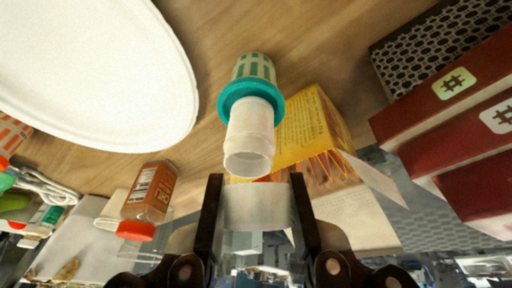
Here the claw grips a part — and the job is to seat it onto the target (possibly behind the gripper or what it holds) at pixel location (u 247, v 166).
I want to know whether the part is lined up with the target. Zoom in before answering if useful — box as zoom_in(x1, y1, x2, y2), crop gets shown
zoom_in(190, 80, 340, 230)
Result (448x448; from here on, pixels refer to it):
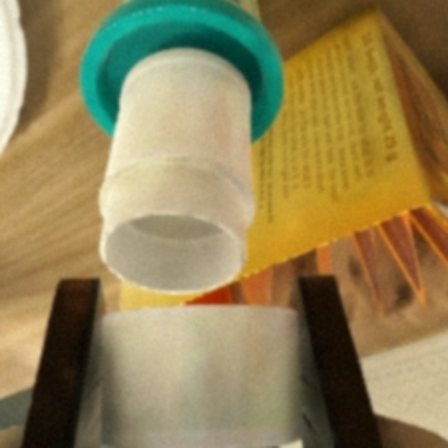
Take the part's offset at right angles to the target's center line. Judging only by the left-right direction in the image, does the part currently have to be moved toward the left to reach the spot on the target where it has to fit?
Yes
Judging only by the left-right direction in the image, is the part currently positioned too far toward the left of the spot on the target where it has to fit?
No
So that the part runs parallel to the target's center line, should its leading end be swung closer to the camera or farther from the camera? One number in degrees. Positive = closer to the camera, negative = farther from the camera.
-22.3
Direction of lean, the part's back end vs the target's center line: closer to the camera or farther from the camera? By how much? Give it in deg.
farther, 22.3°
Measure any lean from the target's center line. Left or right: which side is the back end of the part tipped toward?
Right
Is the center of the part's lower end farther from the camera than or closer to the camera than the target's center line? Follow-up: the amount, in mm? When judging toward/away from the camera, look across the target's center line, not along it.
closer, 9.7 mm
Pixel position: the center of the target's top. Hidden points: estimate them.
(173, 257)
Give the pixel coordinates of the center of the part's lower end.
(200, 314)
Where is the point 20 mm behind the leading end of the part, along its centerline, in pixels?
(202, 442)
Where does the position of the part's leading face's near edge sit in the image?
(206, 304)
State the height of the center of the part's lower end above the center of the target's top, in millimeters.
17.5 mm
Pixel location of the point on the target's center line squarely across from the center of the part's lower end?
(167, 338)
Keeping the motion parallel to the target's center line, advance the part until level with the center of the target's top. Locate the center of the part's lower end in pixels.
(203, 230)
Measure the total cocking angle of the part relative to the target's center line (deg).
22.6°
